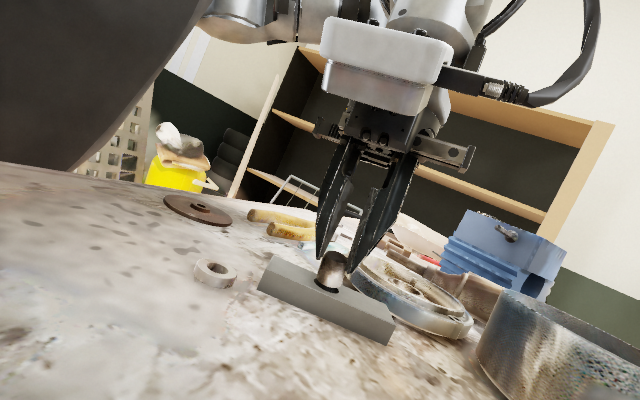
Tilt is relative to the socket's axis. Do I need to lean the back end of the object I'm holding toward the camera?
No.
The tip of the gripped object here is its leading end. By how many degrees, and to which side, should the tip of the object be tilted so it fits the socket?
5° to the left
